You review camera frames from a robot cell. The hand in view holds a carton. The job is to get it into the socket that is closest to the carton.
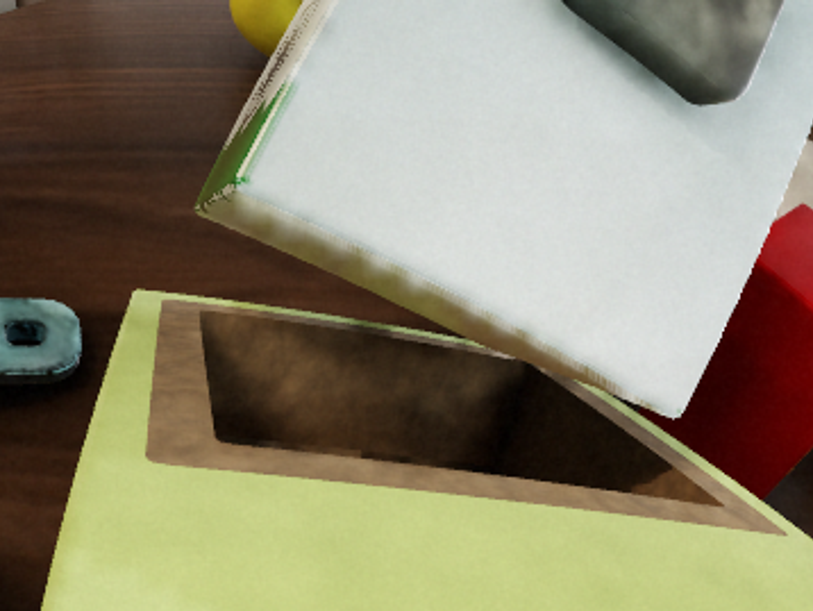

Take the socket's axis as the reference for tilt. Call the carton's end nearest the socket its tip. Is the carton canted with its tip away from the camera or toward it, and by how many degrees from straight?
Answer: Tip toward the camera, 12°
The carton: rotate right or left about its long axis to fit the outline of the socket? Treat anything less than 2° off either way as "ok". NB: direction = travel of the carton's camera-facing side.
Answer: ok
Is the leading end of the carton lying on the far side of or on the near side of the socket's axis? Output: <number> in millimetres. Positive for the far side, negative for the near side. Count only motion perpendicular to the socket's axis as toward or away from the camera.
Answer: 0.9
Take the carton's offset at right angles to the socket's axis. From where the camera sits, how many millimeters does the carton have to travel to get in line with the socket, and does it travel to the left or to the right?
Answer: 5.7 mm, to the right
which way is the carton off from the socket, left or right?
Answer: left
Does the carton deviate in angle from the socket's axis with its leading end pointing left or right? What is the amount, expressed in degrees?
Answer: left, 11°
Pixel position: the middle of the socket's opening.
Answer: [427, 386]
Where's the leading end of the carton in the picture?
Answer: [401, 293]
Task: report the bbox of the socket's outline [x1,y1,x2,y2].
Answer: [198, 308, 728, 508]
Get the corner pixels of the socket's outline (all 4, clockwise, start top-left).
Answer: [198, 308], [529, 363], [728, 508], [213, 443]
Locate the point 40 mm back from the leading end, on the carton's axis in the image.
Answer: [535, 19]
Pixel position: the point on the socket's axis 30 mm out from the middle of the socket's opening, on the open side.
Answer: [489, 144]
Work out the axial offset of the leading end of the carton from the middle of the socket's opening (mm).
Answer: 10.2 mm
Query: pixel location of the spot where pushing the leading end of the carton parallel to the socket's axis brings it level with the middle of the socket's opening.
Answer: [382, 374]
